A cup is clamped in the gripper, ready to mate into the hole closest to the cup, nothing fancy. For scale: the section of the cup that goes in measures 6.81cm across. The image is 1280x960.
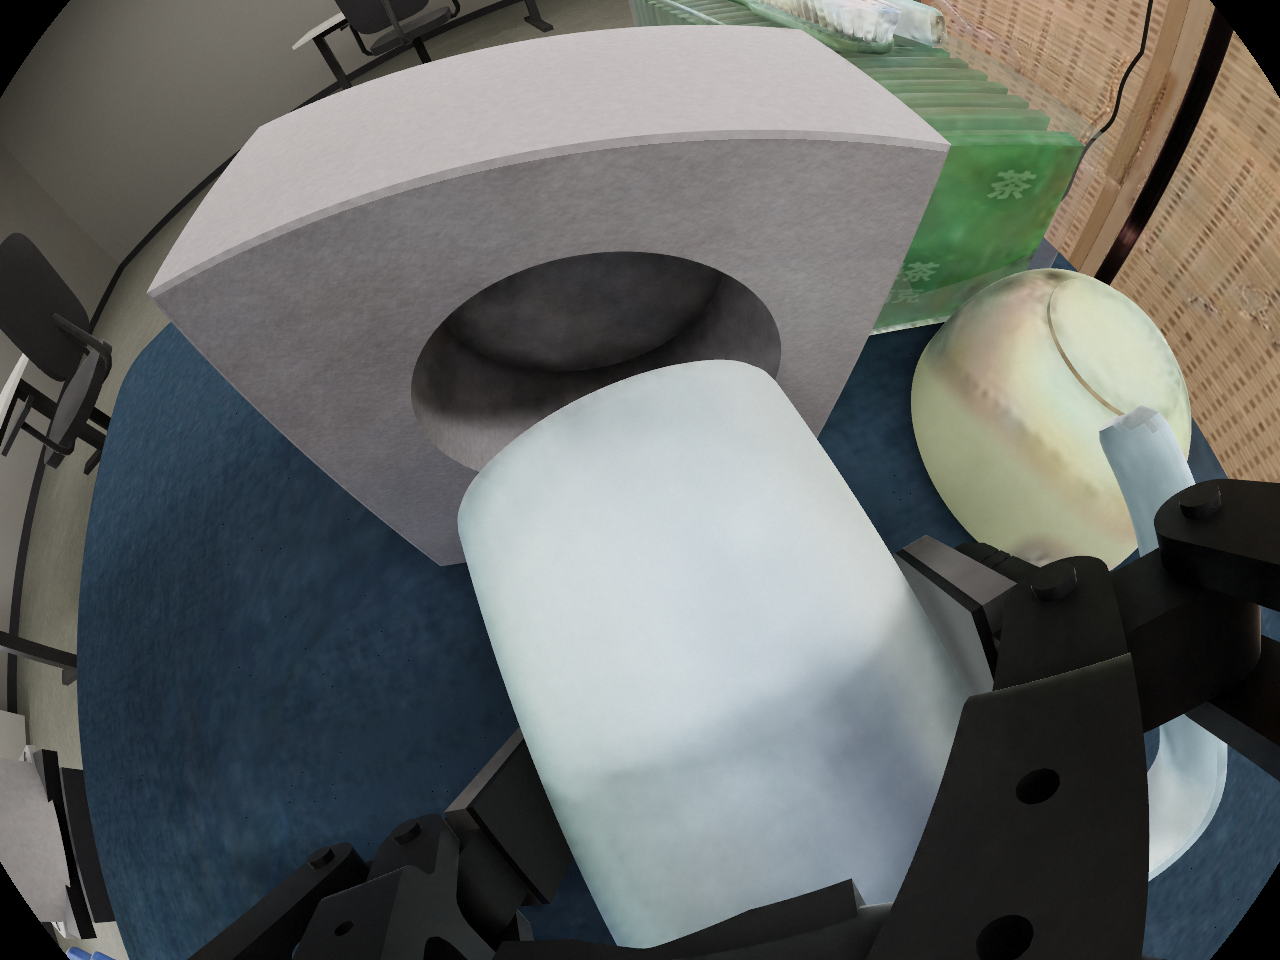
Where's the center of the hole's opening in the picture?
(601, 400)

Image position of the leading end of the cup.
(616, 456)

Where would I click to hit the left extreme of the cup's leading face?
(467, 523)

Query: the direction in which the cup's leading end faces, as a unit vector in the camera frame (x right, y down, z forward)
[-0.42, -0.87, 0.27]

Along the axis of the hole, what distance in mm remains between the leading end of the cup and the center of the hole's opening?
9.6 mm

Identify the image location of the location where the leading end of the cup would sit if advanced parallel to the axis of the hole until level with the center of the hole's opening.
(609, 413)

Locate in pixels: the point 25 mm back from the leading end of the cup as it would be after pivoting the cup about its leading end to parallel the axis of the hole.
(641, 587)

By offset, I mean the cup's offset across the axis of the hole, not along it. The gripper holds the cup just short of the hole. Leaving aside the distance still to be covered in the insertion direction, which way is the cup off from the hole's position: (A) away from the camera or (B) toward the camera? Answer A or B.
A

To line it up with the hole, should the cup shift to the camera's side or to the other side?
the camera's side

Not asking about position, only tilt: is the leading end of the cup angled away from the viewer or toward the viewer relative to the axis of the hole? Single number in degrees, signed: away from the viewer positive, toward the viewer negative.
-9

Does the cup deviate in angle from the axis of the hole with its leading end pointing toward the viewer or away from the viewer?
toward

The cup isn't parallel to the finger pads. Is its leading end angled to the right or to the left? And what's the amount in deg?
0°

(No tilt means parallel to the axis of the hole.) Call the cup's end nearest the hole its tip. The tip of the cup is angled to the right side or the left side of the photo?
It is angled to the left side.

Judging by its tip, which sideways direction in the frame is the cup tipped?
Left
